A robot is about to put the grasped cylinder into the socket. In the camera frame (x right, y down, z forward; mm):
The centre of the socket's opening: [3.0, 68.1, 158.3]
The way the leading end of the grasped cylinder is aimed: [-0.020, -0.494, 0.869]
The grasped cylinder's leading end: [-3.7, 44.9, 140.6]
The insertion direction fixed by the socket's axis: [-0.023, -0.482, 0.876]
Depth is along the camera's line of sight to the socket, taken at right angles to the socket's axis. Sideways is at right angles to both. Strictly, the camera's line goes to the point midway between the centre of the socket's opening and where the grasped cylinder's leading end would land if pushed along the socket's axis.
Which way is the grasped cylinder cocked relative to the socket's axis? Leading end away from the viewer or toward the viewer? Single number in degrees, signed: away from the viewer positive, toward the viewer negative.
-1
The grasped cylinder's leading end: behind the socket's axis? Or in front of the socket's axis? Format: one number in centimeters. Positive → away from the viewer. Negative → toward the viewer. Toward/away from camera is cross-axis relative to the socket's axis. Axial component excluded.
-2.9
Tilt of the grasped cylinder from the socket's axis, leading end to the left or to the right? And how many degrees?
0°
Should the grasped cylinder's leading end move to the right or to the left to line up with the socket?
right
